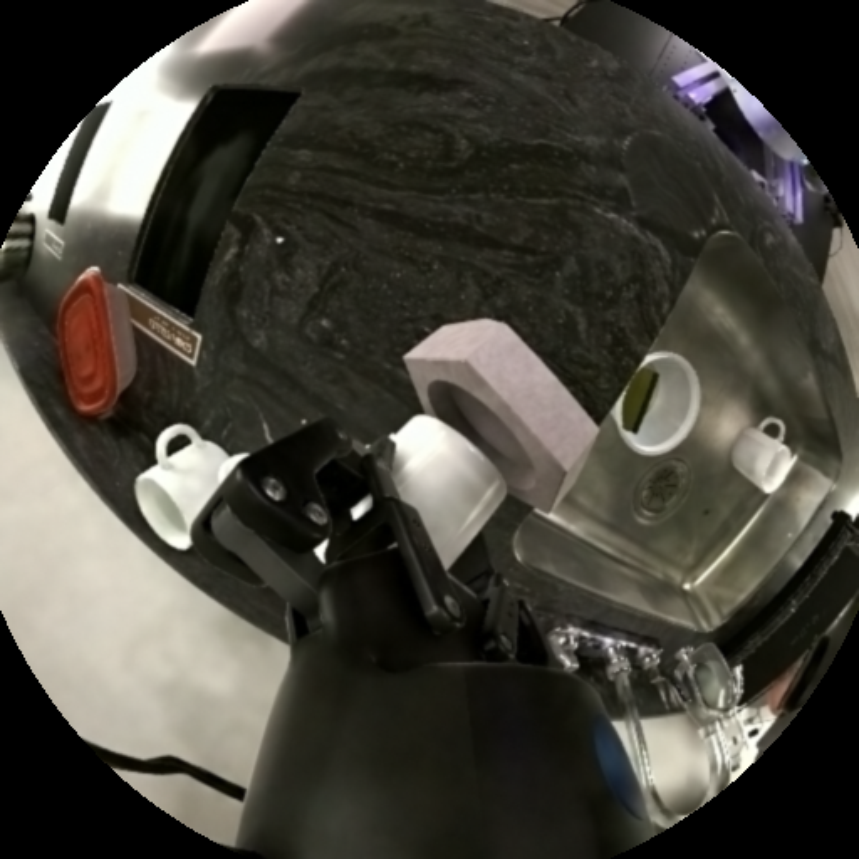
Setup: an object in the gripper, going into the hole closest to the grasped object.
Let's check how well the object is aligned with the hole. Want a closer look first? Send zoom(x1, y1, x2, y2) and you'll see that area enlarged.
zoom(340, 320, 560, 540)
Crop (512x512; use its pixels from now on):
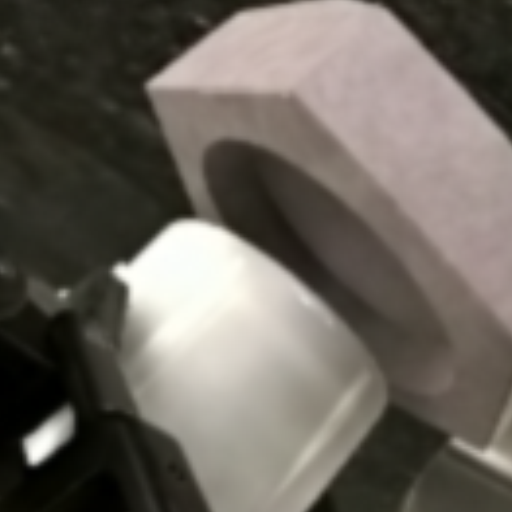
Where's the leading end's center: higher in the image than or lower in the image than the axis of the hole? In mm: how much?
0 mm
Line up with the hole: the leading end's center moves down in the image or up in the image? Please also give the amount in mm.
0 mm
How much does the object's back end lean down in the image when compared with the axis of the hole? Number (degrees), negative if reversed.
5
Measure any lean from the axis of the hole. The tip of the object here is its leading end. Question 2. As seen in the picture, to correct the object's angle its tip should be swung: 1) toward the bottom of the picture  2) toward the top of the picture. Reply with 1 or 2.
1
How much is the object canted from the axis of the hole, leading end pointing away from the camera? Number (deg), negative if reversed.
1
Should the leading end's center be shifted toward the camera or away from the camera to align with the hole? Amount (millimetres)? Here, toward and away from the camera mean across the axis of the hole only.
Can't tell exactly from this view: probably between 30 mm toward and 19 mm toward. A closer look or another angle would help.
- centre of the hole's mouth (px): (320, 274)
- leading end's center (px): (278, 315)
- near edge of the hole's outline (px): (369, 225)
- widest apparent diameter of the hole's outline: 340 px
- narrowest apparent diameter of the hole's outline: 112 px
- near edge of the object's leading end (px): (310, 284)
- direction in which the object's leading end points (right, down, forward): [0.66, -0.71, 0.26]
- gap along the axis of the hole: 6 mm
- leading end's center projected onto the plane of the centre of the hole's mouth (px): (295, 299)
